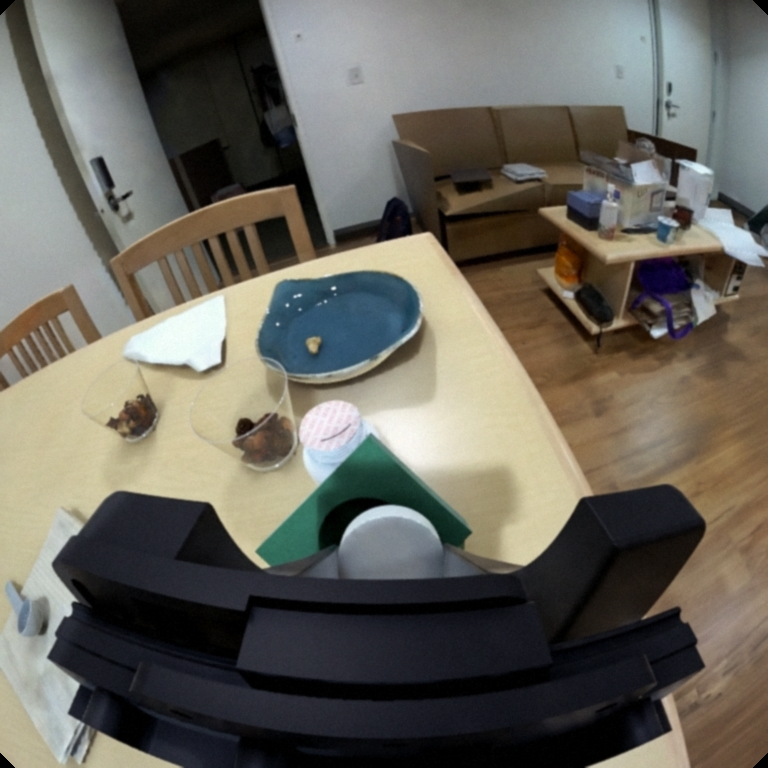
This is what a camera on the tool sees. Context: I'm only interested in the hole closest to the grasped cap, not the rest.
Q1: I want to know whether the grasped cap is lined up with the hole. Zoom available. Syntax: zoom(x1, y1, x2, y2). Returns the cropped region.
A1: zoom(320, 430, 560, 670)
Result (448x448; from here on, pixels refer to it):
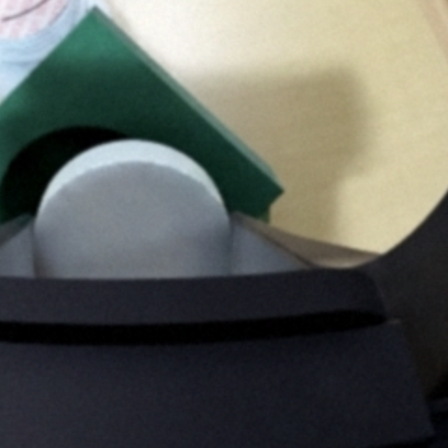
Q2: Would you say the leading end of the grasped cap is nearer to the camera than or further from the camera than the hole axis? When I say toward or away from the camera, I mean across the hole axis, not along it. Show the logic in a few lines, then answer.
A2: Leading end at (131, 228), hole at (86, 211)
Gap along the axis ≈ 11.3 mm
Pushed straight in, it lands at (131, 210)
Its miss has a component of 5.2 px nearer to the camera
Scale that way ≈ 3.56 px/mm
Offset = 5.2 / 3.56 = 1.5 mm
Final answer: nearer
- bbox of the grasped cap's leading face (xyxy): [38, 140, 224, 308]
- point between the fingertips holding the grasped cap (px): (128, 229)
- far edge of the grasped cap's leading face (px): (122, 308)
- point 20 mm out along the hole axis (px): (80, 244)
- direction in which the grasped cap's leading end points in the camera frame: [0.00, 0.09, 1.00]
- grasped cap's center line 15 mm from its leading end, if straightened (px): (131, 255)
